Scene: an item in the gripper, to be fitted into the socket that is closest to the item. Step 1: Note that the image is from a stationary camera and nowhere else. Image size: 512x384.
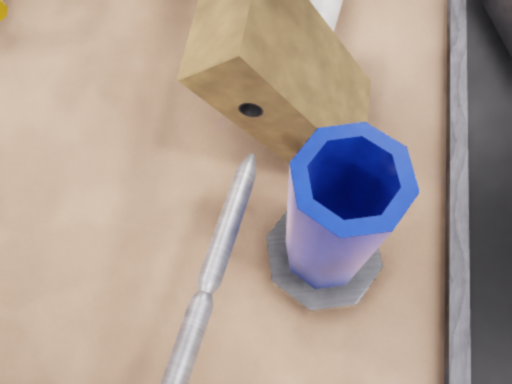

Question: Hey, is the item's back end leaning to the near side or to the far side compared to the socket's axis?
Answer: near side
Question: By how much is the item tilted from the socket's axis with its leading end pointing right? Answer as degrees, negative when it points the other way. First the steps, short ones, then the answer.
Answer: Leading end at (252, 155)
50 mm back along its center line: (202, 299)
If it were straight, that would be at (223, 307)
The difference has a component of 21.9 px left
At about 3.48 px/mm, that's 21.9 / 3.48 = 6.3 mm
Its back end leans asin(6.3 / 50) = 7° that way, so its leading end points right
Final answer: 7
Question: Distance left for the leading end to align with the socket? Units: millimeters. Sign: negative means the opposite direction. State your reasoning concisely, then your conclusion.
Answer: Leading end at (252, 155), socket at (250, 110)
Gap along the axis ≈ 17.6 mm
Pushed straight in, it lands at (260, 110)
Its miss has a component of 9.4 px right
Scale that way ≈ 2.86 px/mm
Offset = 9.4 / 2.86 = 3.3 mm
Final answer: 3.3
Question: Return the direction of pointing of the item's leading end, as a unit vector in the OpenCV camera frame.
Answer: [0.27, -0.86, 0.44]
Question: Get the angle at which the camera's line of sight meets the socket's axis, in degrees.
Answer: 59°
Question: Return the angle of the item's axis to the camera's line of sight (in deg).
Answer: 59°
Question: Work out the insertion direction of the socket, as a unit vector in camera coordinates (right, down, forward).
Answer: [0.16, -0.92, 0.35]
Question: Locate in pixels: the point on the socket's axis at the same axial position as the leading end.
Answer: (242, 154)
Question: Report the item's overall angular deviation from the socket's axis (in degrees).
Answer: 9°
